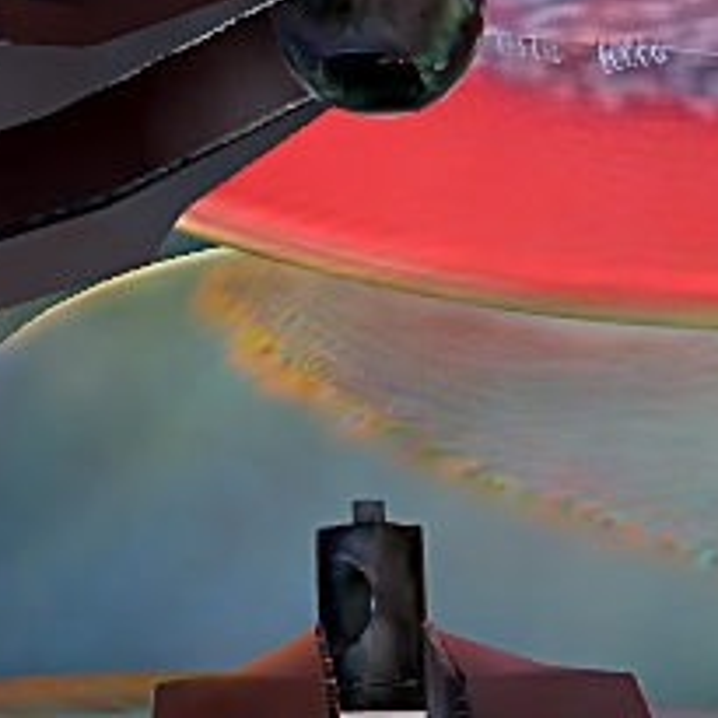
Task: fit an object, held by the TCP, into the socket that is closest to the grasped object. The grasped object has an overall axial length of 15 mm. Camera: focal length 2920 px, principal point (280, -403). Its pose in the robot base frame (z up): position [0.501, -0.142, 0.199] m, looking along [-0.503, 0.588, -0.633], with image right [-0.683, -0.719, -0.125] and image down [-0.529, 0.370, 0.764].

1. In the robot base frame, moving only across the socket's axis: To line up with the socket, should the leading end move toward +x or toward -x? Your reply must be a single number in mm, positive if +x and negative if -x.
4.0

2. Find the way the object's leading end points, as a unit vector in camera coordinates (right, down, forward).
[-0.03, -0.90, 0.43]

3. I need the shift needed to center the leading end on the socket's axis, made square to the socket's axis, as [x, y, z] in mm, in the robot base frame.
[4.0, 1.1, 0.0]

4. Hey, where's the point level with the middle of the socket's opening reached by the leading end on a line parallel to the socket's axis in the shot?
(412, 98)

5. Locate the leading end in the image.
(368, 501)

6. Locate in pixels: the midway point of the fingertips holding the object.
(371, 649)

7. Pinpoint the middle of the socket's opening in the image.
(371, 80)

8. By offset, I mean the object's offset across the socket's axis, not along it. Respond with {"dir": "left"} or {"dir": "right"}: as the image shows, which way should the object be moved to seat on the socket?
{"dir": "left"}

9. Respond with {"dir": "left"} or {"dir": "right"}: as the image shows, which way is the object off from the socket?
{"dir": "right"}

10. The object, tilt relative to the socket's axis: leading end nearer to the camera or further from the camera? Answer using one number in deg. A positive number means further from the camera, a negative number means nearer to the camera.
-14

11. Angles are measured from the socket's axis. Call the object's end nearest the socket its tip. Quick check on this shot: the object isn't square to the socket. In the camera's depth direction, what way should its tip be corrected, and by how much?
Away from the camera, 14°

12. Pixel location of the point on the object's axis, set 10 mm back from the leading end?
(373, 640)

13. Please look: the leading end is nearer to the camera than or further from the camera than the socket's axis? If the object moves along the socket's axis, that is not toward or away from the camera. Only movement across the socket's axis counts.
Further

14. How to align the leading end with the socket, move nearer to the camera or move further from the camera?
Nearer
